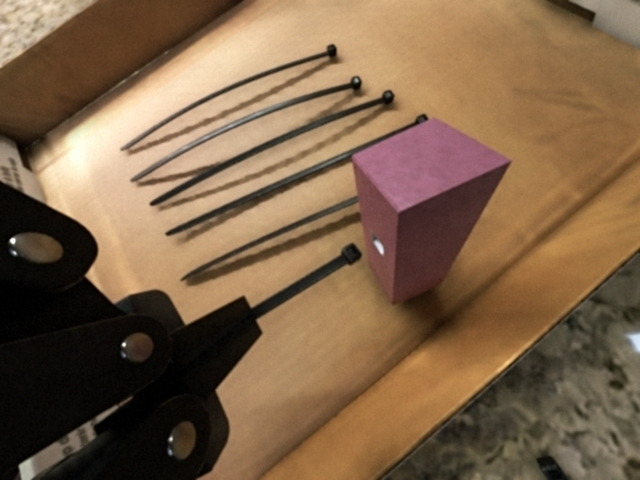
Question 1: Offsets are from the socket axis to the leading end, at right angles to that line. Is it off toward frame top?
Yes
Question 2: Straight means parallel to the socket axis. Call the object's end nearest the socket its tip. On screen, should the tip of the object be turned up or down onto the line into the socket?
down
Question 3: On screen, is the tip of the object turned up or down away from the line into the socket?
up
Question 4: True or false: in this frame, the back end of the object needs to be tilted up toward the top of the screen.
True
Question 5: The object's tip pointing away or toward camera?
away
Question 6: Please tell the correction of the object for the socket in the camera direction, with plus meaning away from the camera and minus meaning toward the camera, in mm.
-7.6 mm
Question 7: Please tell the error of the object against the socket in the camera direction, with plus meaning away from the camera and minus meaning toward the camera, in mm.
+7.6 mm
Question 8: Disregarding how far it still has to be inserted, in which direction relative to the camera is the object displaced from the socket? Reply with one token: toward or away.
away
